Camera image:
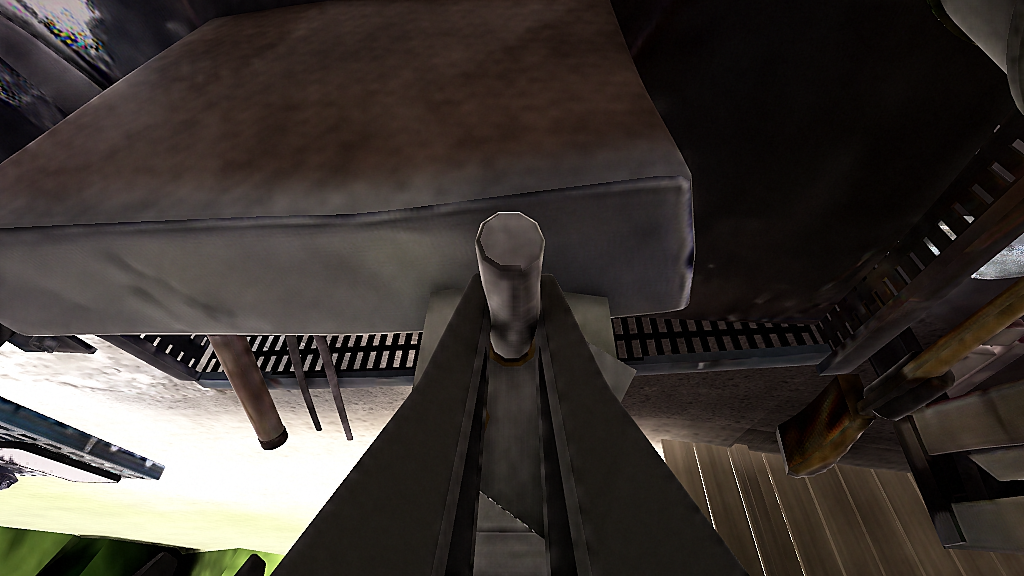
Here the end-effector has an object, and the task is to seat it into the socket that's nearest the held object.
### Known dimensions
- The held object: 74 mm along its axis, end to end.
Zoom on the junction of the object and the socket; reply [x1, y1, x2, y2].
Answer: [400, 240, 550, 390]
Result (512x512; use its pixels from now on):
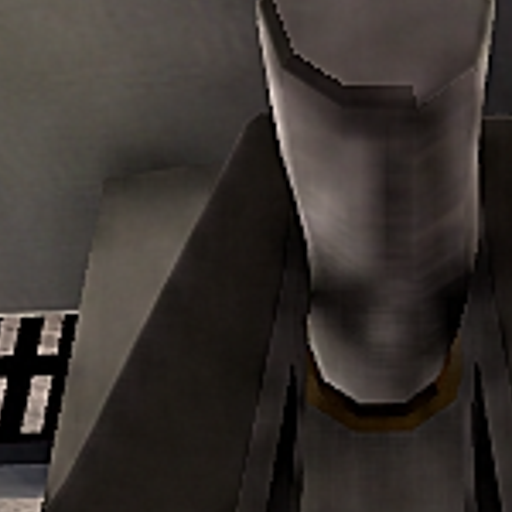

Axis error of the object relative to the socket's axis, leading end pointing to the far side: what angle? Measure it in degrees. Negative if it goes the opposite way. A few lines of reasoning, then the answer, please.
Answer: If it were straight, the object would be seen about 20° from end-on
It's seen about 9° from end-on
Its rear end leans 20 - 9 = 11° to the near side, so its leading end points to the far side
Final answer: 11

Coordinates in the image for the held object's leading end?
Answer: [378, 342]

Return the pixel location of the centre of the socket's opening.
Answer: [379, 354]

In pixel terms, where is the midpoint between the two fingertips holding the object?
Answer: [386, 167]

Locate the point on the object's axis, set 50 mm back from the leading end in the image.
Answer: [389, 188]

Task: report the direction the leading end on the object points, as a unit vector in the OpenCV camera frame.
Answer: [-0.01, 0.28, 0.96]

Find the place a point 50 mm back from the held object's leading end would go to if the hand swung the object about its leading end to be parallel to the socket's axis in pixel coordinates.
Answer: [397, 19]

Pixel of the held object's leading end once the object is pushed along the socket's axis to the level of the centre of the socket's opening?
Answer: [377, 360]
